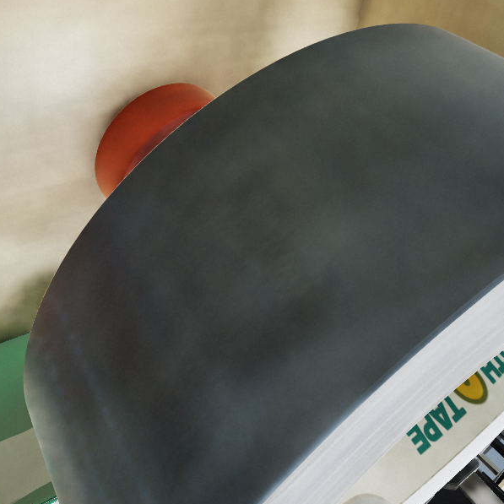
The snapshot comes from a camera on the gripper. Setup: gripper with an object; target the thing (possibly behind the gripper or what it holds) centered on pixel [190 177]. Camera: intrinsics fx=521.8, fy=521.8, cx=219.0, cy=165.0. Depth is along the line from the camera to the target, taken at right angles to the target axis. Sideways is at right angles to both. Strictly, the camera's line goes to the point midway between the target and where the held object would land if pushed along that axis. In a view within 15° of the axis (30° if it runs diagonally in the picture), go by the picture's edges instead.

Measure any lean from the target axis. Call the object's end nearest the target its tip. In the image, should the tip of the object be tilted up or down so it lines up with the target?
down
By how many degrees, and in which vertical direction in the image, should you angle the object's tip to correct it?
4° down
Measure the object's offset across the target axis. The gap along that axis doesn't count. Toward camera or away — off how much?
5 mm toward the camera.
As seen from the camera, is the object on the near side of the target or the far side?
near
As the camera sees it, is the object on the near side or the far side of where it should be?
the near side
